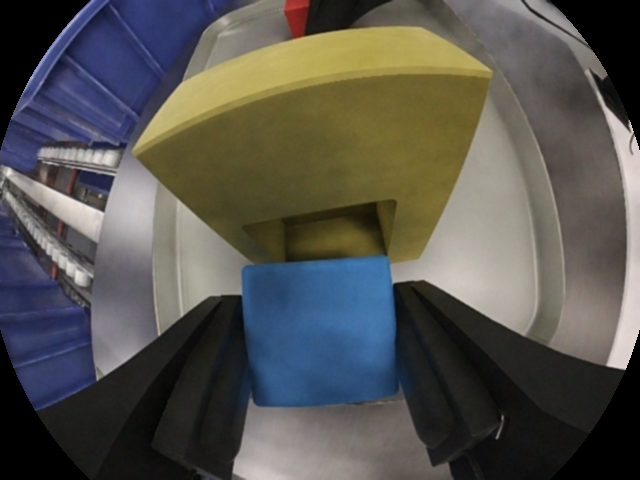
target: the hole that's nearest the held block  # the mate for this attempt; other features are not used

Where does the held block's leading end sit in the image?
(315, 268)
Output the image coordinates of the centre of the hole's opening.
(327, 245)
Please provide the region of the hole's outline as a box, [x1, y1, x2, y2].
[239, 198, 397, 272]
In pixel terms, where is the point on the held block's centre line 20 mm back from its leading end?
(320, 331)
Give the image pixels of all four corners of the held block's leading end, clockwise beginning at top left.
(239, 264), (390, 253), (362, 269), (268, 277)
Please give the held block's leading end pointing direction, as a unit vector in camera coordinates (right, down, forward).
[-0.08, -0.97, 0.24]
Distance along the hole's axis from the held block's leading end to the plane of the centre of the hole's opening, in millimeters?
7.6 mm
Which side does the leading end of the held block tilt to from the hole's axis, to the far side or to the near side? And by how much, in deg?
13° to the near side
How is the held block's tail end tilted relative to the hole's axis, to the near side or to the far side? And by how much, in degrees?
13° to the far side
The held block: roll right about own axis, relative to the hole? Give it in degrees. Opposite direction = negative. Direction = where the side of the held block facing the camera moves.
11
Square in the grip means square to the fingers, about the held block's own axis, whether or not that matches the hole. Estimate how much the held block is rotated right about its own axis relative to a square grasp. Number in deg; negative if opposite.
1
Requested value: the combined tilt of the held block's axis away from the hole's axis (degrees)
13
